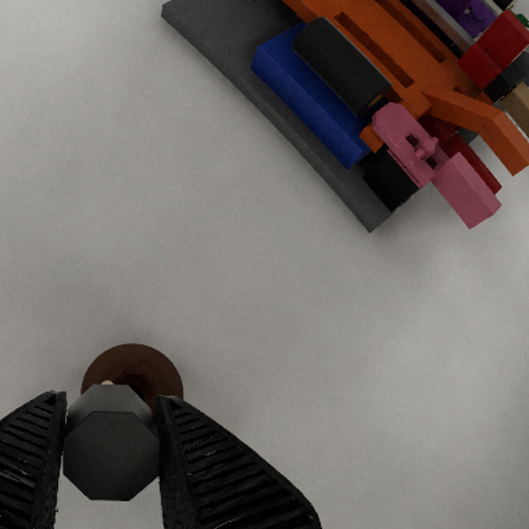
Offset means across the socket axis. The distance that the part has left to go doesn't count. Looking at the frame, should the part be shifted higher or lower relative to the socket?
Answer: Lower
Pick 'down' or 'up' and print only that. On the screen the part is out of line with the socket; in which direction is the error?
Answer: up
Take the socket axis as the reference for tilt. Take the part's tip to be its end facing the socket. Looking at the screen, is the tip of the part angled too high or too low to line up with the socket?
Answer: Too high
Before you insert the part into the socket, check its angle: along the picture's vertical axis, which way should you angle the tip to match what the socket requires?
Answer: Down
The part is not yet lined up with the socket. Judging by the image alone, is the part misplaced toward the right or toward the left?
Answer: Toward the left
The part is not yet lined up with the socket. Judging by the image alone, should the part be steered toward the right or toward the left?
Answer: Toward the right
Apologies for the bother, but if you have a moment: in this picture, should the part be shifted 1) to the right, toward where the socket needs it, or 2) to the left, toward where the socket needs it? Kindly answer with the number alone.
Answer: 1
